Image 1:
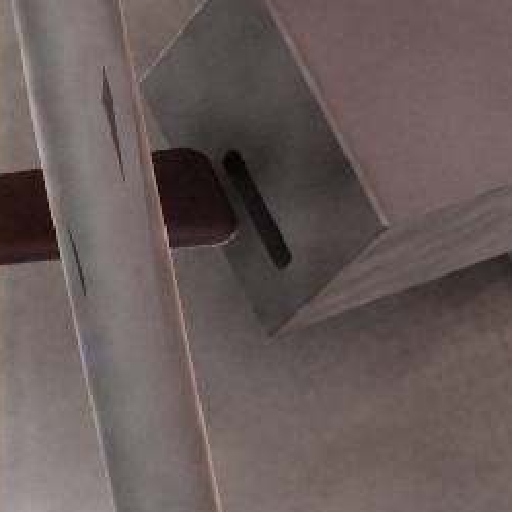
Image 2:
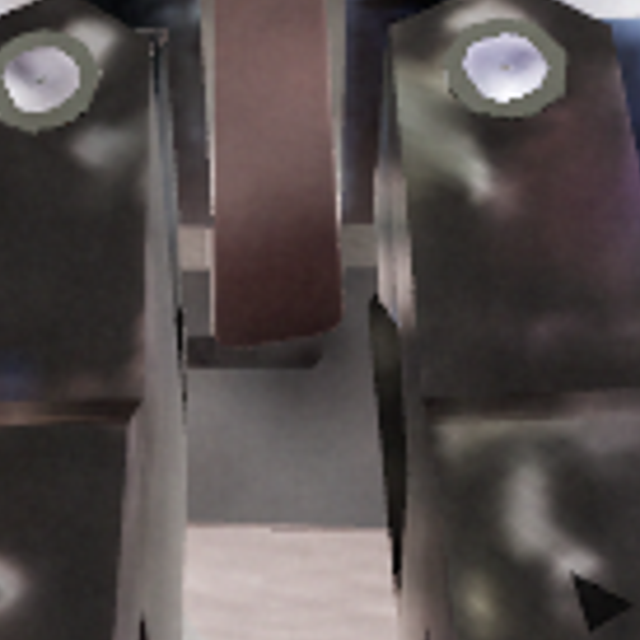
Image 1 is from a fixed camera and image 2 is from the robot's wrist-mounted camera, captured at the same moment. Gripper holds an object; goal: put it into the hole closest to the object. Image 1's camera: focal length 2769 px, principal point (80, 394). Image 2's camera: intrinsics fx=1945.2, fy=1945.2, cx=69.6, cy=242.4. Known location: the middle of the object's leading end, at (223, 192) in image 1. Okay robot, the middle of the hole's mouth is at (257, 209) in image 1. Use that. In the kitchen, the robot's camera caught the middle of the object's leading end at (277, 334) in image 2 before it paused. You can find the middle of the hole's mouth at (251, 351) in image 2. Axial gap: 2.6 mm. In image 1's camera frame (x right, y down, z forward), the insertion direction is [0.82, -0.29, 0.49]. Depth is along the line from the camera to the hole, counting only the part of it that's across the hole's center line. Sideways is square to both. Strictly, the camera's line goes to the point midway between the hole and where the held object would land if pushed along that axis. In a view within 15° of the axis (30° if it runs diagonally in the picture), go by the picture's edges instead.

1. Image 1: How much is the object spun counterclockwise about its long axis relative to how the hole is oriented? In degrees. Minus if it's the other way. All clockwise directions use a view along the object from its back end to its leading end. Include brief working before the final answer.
Across its leading end, its midline runs from (202, 151) to (244, 234)
Matched to the hole, that would run from (207, 142) to (238, 243)
So it's rolled about 16° counterclockwise
=> 16
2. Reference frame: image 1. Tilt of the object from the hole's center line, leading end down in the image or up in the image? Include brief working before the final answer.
Leading end at (223, 192)
20 mm back along its center line: (63, 212)
If it were straight, that would be at (79, 239)
The difference has a component of 30.8 px up in the image
At about 9.0 px/mm, that's 30.8 / 9.0 = 3.4 mm
Its back end leans asin(3.4 / 20) = 10° that way, so its leading end points down in the image
=> Down
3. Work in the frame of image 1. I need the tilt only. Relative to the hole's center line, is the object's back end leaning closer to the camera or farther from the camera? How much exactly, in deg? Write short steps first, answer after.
If it were straight, the object would be seen about 57° from end-on
It's seen about 63° from end-on
Its back end leans 63 - 57 = 6° farther from the camera, so its leading end points closer to the camera
=> 6° farther
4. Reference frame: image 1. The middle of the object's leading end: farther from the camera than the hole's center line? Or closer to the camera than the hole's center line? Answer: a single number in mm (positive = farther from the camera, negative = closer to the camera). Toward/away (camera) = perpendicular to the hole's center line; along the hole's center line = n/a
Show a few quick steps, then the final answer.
Image 1: leading end at (223, 192), hole at (257, 209)
Image 2: leading end at (277, 334), hole at (251, 351)
Let g be the gap along the axis, d the offset away from image 1's camera, and s the offset downward in image 1
s ≈ -3.0 mm
In image 1 it looks 3.1 mm out along the axis: 0.83 g + 0.56 d = 3.1
In image 2 it looks 3.2 mm across the axis (right is positive): 0.74 d - 0.68 s = 3.2
Solving: g = 2.7 mm, d = 1.6 mm
=> 1.6
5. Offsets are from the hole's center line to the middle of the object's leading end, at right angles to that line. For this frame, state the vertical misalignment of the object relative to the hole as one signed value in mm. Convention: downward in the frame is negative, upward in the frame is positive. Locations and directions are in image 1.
+3.0 mm
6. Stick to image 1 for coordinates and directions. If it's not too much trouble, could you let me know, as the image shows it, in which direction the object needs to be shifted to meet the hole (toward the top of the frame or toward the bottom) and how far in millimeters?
Toward the bottom of the frame, 3.0 mm
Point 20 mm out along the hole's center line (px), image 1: (114, 256)
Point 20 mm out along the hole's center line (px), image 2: (205, 259)
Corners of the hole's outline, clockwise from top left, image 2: (186, 334), (323, 334), (319, 368), (181, 367)
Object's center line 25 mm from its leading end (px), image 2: (272, 204)
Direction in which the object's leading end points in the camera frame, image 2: [0.11, 0.53, 0.84]
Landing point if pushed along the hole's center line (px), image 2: (283, 345)
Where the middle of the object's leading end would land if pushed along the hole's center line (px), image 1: (241, 186)
